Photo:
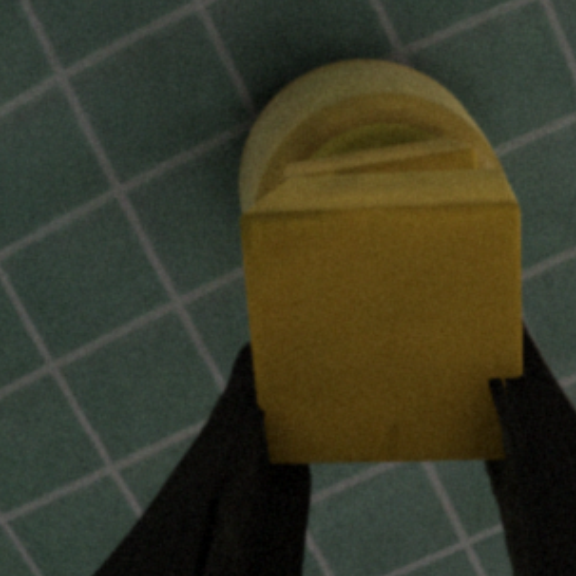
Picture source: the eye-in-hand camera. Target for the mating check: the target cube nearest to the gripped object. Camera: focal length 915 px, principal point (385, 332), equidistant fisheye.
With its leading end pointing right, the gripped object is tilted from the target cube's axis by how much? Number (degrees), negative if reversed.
8
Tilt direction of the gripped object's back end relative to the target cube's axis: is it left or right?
Left
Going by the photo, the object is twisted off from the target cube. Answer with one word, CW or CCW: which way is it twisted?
CW
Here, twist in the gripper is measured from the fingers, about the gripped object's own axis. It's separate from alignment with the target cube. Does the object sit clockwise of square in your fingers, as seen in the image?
Yes
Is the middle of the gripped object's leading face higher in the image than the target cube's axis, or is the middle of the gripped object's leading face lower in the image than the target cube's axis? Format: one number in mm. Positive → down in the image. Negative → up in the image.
0.5
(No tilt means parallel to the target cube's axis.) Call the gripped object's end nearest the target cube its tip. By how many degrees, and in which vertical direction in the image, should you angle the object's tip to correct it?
2° down
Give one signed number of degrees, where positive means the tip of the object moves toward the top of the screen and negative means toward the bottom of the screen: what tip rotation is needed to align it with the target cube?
-2
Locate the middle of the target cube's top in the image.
(393, 258)
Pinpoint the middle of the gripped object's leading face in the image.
(399, 276)
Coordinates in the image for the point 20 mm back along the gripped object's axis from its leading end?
(391, 309)
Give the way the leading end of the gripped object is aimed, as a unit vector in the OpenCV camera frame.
[0.07, -0.30, 0.95]
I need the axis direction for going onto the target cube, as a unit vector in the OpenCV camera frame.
[-0.07, -0.26, 0.96]
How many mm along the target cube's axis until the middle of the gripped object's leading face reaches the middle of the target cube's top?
Can't tell exactly from nearly end-on: about 1 to 18 mm. A look from the side would settle it.
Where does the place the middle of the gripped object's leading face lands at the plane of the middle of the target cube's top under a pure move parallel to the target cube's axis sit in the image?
(392, 261)
